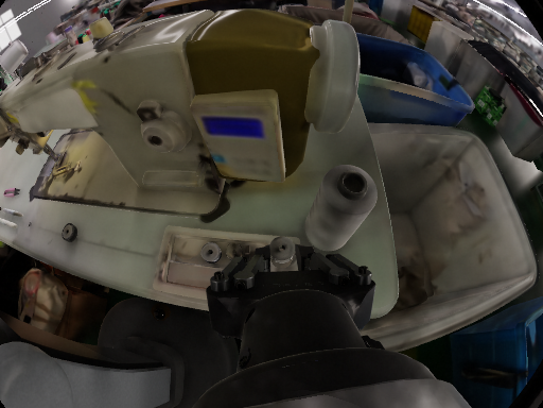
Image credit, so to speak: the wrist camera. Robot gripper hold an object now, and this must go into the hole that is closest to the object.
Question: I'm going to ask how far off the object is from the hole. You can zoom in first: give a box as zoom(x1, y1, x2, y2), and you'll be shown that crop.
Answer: zoom(220, 200, 330, 310)
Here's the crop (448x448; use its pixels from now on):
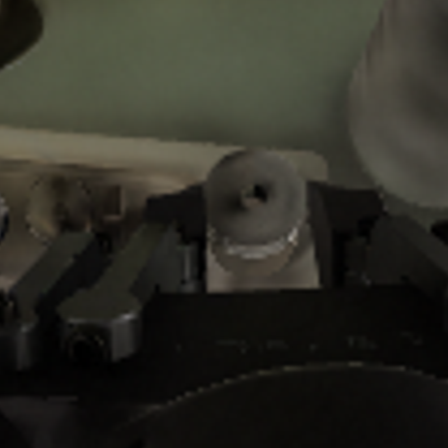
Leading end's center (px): [252, 209]
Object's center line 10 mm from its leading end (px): [253, 197]
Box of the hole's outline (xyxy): [206, 190, 297, 277]
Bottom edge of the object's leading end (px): [252, 257]
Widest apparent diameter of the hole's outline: 90 px
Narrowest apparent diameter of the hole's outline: 86 px
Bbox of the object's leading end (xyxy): [202, 162, 301, 257]
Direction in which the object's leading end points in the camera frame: [0.01, 0.49, 0.87]
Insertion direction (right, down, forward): [-0.01, 0.46, 0.89]
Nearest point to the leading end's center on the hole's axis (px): [261, 187]
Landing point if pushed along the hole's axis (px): [243, 252]
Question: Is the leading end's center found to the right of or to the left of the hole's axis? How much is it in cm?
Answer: 0.26 cm left
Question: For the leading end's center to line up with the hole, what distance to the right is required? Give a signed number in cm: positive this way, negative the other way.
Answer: 0.26
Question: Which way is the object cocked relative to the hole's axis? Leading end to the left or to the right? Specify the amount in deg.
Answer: Unclear from this view: probably between 8° left and 21° right. A closer look or another angle would help.
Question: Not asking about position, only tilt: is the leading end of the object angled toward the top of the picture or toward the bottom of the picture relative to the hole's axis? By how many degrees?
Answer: Can't tell exactly from this view: probably between 6° up and 24° down. A closer look or another angle would help.
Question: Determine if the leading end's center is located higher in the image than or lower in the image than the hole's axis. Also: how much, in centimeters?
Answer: 0.59 cm lower
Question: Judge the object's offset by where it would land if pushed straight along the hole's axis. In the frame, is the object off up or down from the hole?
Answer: down
